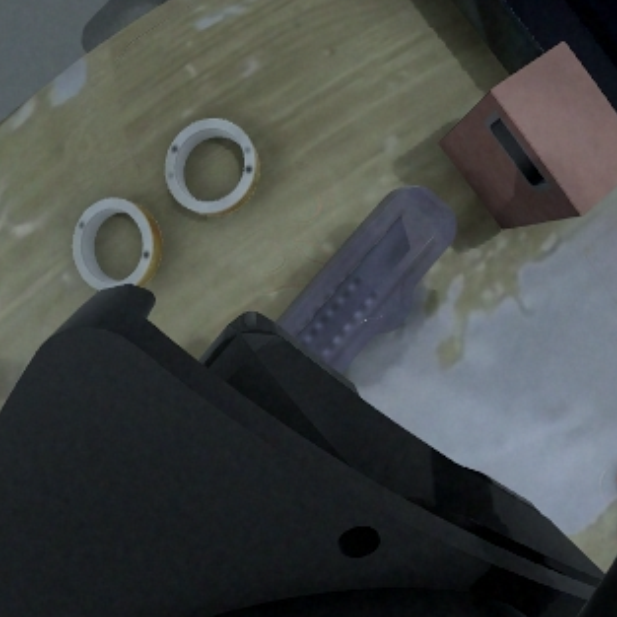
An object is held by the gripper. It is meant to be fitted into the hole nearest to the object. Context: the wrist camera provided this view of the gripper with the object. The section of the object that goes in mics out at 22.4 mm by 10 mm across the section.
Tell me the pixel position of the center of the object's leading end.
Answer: (436, 199)
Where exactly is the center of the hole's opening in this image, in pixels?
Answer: (516, 153)
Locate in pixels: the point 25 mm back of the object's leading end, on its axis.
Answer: (380, 263)
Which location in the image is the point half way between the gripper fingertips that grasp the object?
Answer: (266, 398)
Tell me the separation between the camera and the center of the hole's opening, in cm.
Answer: 15.2 cm
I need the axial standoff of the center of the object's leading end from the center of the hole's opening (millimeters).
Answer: 26.3
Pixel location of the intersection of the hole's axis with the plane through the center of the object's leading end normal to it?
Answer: (448, 206)
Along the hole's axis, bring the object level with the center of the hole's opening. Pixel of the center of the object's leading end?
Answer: (501, 149)
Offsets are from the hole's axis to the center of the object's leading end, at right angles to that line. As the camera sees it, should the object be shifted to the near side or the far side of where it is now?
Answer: the near side
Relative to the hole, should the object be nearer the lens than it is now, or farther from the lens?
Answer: Nearer
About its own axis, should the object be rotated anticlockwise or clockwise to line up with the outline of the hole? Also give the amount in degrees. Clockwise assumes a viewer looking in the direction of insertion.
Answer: 15° anticlockwise
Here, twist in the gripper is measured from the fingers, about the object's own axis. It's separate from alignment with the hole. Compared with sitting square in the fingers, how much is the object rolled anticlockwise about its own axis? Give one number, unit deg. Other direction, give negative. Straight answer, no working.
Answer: -1
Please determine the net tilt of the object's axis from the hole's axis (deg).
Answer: 11
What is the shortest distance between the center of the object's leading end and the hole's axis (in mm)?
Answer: 8.0
